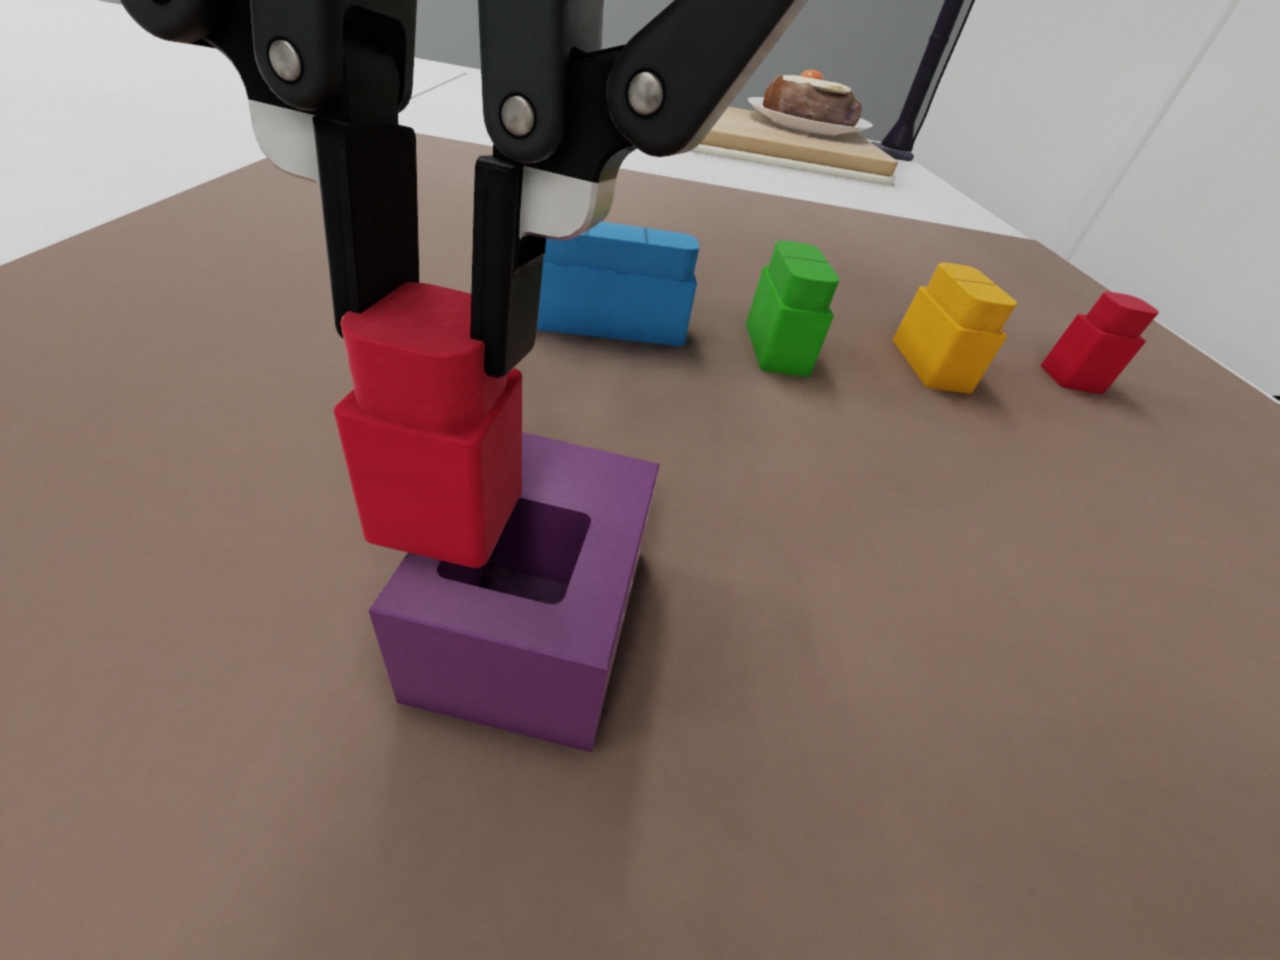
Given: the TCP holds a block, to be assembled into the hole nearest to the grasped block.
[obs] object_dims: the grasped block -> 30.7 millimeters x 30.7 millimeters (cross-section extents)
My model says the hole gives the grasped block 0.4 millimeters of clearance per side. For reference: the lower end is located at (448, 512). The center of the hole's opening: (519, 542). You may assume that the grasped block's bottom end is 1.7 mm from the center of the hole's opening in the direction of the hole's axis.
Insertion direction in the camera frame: [-0.14, 0.74, 0.66]
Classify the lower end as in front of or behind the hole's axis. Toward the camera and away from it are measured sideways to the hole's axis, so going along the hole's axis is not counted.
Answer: Behind
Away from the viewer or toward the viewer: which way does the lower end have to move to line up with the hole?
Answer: Toward
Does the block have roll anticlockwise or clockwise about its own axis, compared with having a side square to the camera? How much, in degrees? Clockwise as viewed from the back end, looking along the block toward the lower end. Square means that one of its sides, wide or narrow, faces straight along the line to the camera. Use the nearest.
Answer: Clockwise, 28°
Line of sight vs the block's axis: 44°
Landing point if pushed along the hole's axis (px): (449, 517)
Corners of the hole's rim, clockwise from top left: (484, 489), (593, 515), (560, 606), (432, 575)
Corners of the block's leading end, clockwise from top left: (418, 462), (524, 487), (483, 571), (359, 542)
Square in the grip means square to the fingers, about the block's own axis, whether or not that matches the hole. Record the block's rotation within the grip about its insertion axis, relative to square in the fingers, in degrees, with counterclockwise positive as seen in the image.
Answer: +2°
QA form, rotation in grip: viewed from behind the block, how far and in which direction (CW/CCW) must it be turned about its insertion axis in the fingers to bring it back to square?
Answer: 2° CW
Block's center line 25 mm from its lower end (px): (440, 437)
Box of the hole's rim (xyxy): [432, 489, 593, 606]
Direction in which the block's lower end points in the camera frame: [-0.16, 0.73, 0.66]
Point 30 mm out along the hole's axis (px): (519, 452)
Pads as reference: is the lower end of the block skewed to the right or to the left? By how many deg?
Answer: 0°
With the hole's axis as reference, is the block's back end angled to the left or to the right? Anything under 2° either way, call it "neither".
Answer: neither
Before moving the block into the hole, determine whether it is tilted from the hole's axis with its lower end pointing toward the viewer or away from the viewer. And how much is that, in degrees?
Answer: Away, 1°
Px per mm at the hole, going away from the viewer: 3.0
